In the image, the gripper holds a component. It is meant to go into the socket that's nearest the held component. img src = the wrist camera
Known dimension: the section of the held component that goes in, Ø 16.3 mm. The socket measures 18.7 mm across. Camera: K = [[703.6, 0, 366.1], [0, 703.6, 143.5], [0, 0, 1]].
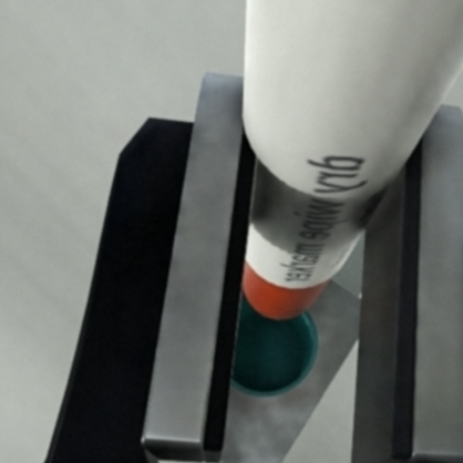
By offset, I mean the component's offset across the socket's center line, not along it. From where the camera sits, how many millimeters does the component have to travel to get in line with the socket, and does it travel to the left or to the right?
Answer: 2 mm, to the left

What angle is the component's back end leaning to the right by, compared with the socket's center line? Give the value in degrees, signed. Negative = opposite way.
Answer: -1

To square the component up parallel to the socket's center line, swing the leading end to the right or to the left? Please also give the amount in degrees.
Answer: Left, 1°

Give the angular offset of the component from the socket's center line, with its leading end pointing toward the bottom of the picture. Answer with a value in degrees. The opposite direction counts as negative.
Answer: -3

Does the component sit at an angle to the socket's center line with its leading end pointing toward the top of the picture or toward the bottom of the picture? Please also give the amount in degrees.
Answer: Up, 3°

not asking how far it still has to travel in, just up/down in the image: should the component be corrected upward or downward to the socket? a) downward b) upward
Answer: a

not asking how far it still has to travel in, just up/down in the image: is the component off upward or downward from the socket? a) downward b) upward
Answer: b

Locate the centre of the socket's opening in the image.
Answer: [266, 342]

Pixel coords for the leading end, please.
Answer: [281, 281]

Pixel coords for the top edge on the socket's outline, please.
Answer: [269, 295]

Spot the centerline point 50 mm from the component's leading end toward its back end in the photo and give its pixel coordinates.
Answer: [305, 202]

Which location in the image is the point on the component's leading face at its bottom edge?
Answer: [279, 320]

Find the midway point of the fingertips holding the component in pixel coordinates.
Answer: [325, 123]

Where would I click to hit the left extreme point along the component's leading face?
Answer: [242, 279]

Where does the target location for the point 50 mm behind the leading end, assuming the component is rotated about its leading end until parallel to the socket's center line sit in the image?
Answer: [309, 186]

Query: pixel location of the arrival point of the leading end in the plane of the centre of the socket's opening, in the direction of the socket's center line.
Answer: [280, 285]
